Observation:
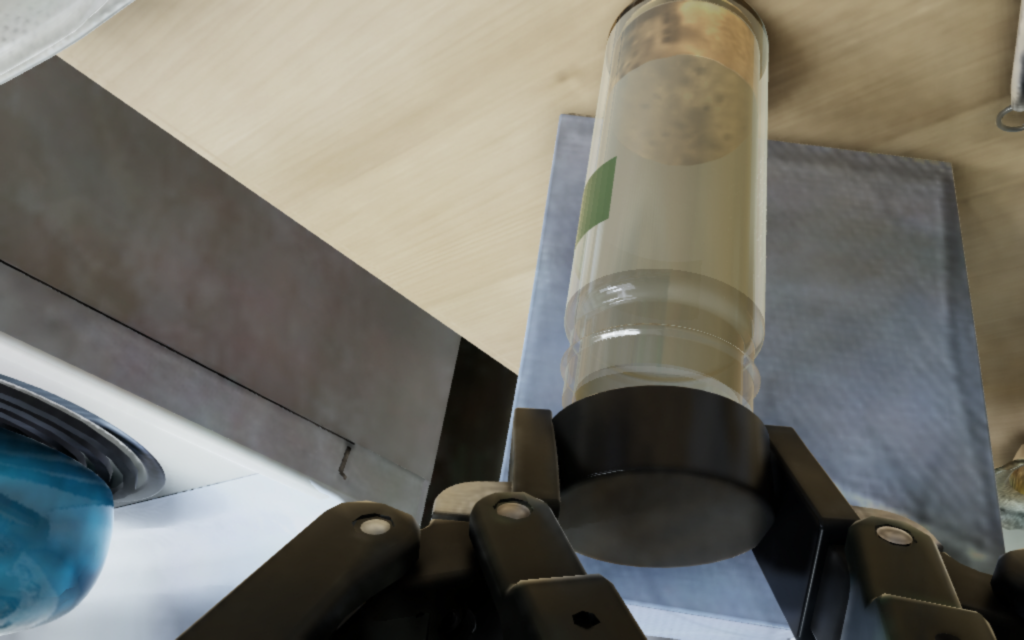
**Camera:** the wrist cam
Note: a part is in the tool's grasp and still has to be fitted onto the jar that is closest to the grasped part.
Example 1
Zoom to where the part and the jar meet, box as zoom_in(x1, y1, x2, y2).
zoom_in(450, 220, 840, 610)
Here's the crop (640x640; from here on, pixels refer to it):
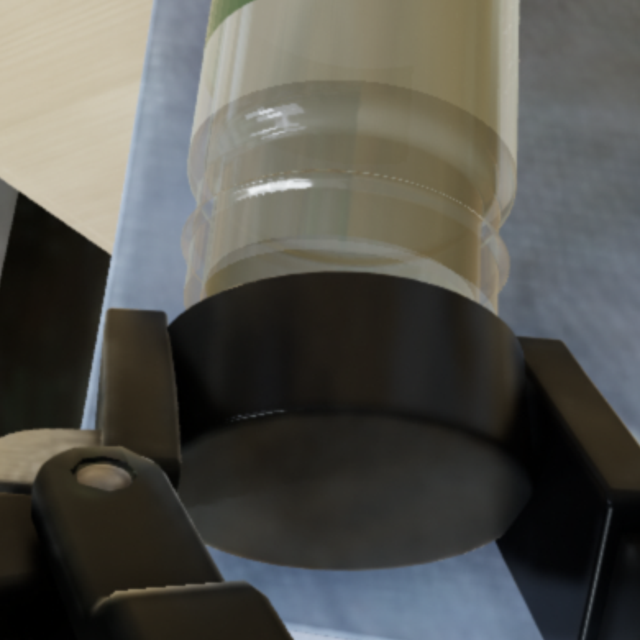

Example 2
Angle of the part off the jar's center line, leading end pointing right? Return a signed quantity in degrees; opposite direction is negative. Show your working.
Leading end at (334, 369)
10 mm back along its center line: (337, 450)
If it were straight, that would be at (328, 452)
The difference has a component of 8.7 px right
At about 9.28 px/mm, that's 8.7 / 9.28 = 0.9 mm
Its back end leans asin(0.9 / 10) = 5° that way, so its leading end points left
Final answer: -5

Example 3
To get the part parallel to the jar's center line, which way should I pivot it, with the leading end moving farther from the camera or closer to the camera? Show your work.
If it were straight, the part would be seen about 66° from end-on
It's seen about 61° from end-on
Its back end leans 66 - 61 = 5° closer to the camera, so its leading end points farther from the camera
Final answer: Closer

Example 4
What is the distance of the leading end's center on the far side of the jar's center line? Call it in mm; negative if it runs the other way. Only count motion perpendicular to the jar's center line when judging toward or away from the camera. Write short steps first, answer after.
Leading end at (334, 369), jar at (336, 316)
Gap along the axis ≈ 7.6 mm
Pushed straight on, it lands at (339, 309)
Its miss has a component of 7.7 px closer to the camera
Scale that way ≈ 3.85 px/mm
Offset = 7.7 / 3.85 = 2.0 mm
Final answer: -2.0

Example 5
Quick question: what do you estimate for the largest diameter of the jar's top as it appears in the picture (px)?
314

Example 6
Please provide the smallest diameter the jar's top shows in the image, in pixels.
139

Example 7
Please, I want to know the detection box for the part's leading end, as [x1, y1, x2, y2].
[152, 268, 523, 452]

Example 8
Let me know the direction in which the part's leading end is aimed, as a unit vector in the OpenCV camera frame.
[0.07, -0.79, 0.60]

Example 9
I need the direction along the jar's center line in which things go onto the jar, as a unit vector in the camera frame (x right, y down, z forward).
[0.16, -0.84, 0.52]

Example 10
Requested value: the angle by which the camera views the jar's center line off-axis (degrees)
64

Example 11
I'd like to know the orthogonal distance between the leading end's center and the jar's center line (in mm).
2.0
